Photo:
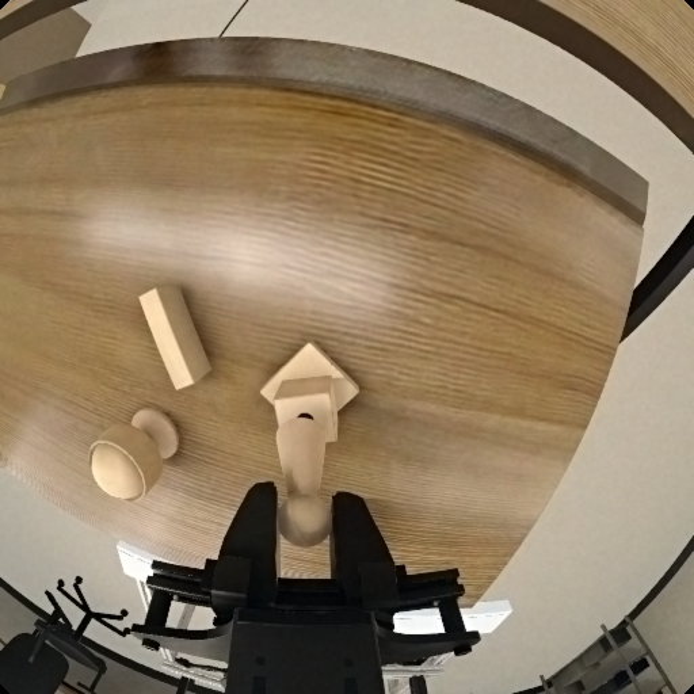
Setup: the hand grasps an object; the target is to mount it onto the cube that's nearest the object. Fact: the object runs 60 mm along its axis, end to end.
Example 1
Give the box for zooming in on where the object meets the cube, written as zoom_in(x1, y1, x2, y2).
zoom_in(230, 340, 440, 550)
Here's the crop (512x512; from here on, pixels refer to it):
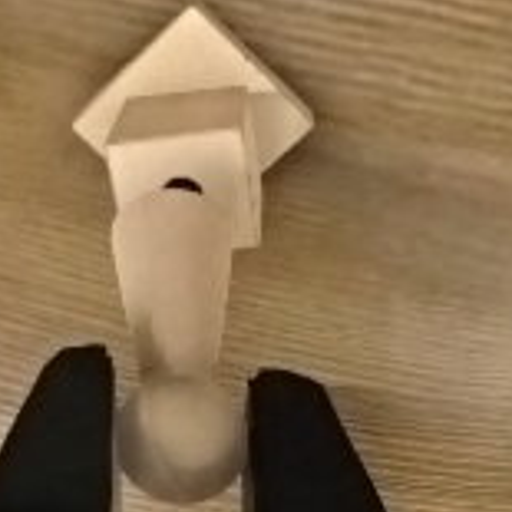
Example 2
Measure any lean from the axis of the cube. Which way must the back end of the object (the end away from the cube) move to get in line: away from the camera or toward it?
Toward it
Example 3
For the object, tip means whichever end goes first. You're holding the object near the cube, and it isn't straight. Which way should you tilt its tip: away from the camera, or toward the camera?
away
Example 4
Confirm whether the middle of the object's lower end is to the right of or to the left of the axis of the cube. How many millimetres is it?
Left, 0.1 mm
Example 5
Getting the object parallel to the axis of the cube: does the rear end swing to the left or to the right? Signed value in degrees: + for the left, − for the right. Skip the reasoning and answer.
9
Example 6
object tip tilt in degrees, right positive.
-9
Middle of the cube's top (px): [182, 197]
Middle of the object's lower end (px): [172, 236]
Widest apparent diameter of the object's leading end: 123 px
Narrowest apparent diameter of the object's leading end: 94 px
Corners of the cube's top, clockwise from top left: [101, 142], [243, 127], [261, 248], [126, 259]
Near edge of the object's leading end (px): [185, 188]
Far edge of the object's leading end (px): [161, 280]
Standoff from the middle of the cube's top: 18.5 mm
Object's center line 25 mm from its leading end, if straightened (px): [156, 306]
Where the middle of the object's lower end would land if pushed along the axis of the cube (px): [182, 195]
